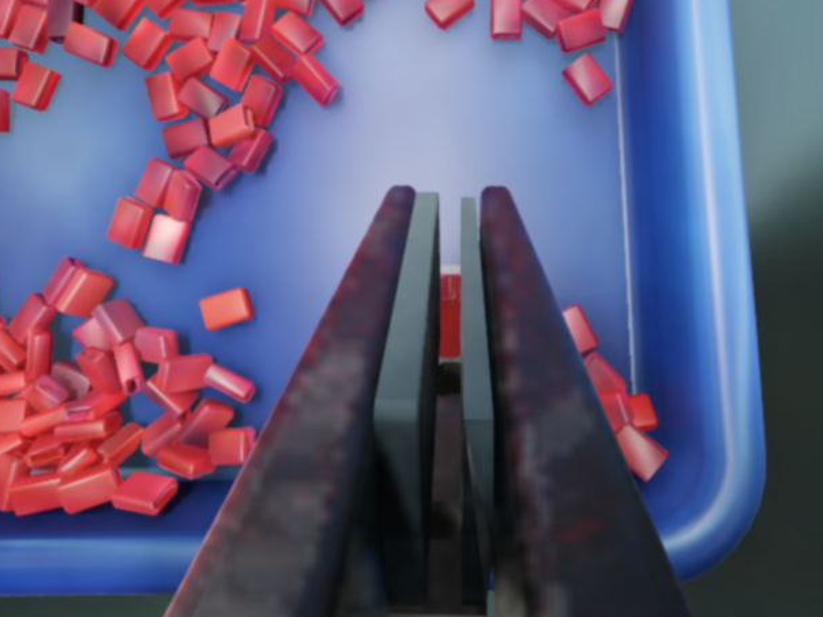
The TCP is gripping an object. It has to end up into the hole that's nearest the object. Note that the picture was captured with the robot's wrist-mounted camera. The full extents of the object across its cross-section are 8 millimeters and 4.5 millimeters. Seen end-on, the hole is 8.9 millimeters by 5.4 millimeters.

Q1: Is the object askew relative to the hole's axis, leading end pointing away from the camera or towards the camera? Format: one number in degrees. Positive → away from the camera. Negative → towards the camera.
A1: +9

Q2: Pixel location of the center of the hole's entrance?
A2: (451, 378)

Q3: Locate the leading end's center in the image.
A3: (450, 343)

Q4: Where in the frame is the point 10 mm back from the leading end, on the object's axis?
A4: (449, 293)

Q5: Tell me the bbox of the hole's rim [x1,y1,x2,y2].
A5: [433, 362, 467, 396]

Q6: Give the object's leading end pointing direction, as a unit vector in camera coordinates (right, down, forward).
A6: [0.00, 0.84, 0.54]

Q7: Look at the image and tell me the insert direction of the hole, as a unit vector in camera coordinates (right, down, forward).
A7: [0.02, 0.92, 0.40]

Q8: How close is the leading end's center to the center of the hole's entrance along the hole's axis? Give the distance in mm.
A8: 7 mm

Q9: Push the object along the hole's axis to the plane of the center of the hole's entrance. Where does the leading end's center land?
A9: (451, 379)
